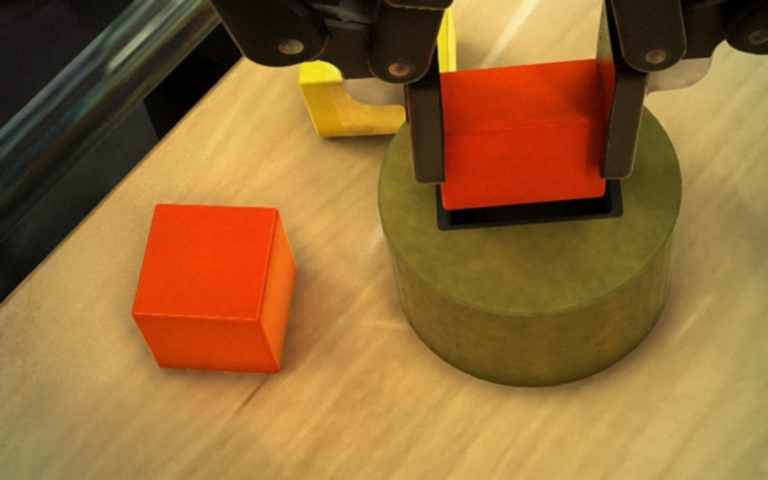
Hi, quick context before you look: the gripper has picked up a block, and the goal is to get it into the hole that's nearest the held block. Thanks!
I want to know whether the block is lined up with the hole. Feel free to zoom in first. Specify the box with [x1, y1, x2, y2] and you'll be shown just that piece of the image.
[350, 0, 720, 370]
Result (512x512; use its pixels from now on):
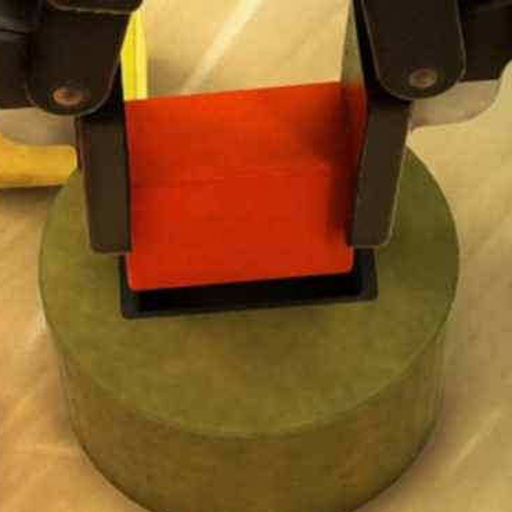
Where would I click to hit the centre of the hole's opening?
[245, 252]
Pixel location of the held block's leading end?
[236, 236]
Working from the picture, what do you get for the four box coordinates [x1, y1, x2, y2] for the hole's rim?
[130, 193, 365, 312]
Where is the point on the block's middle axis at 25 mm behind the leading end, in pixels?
[235, 147]
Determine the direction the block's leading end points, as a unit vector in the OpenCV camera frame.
[0.09, 0.51, 0.85]
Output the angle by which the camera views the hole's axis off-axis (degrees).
34 degrees
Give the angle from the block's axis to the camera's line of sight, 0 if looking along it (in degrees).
34 degrees
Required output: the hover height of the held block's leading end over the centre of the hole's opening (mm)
8.0 mm
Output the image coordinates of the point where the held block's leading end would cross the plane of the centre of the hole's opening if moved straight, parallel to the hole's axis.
[238, 263]
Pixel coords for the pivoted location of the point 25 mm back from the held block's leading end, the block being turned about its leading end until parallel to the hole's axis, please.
[231, 145]
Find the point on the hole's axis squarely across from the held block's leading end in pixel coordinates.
[244, 225]
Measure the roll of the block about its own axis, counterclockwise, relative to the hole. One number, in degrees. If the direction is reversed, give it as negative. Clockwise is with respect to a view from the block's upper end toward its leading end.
1
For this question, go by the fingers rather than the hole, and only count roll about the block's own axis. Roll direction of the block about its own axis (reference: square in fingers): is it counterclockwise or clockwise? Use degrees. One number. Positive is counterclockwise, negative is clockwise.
2
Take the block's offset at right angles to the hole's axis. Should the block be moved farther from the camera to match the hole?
Yes
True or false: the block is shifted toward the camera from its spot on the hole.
True
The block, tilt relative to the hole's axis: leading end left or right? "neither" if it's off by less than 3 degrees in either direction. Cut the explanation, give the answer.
neither
